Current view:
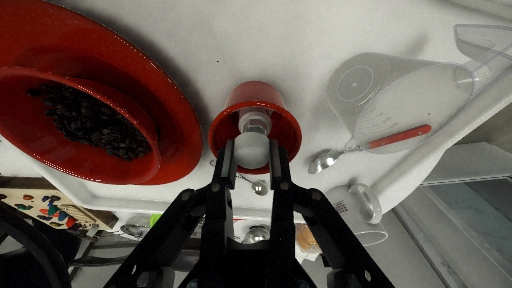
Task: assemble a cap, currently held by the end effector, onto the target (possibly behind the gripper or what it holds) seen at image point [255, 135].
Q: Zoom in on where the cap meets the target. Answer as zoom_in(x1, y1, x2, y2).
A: zoom_in(200, 90, 300, 190)
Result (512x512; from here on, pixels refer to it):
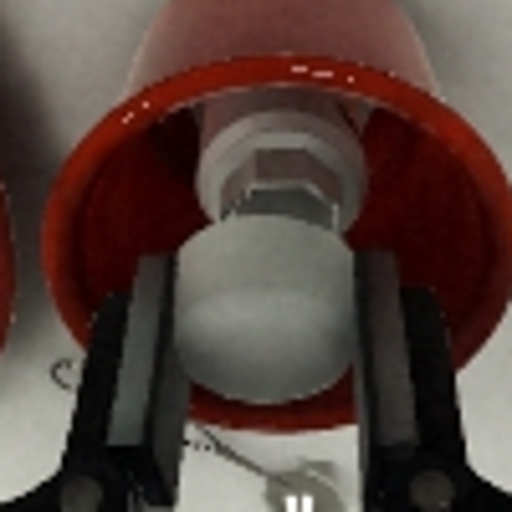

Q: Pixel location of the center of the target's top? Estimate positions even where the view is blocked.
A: (284, 233)

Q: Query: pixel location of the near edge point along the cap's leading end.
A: (265, 215)

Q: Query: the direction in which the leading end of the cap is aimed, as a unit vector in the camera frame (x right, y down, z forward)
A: [0.01, -0.77, 0.64]

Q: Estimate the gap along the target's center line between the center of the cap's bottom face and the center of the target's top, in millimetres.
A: 24

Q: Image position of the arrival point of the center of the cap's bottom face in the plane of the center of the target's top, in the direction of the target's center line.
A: (267, 203)

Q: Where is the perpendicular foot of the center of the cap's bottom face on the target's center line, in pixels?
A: (284, 312)

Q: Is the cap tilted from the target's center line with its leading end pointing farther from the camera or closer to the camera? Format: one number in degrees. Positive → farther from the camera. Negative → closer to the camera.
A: -11

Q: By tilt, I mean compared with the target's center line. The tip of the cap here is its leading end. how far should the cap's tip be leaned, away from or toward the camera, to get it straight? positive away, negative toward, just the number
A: +11°

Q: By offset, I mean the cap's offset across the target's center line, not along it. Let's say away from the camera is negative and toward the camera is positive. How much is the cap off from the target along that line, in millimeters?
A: +7 mm

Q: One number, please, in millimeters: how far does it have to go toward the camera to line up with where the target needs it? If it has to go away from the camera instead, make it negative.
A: -7 mm

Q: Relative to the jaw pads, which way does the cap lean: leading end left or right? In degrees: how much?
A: 0°
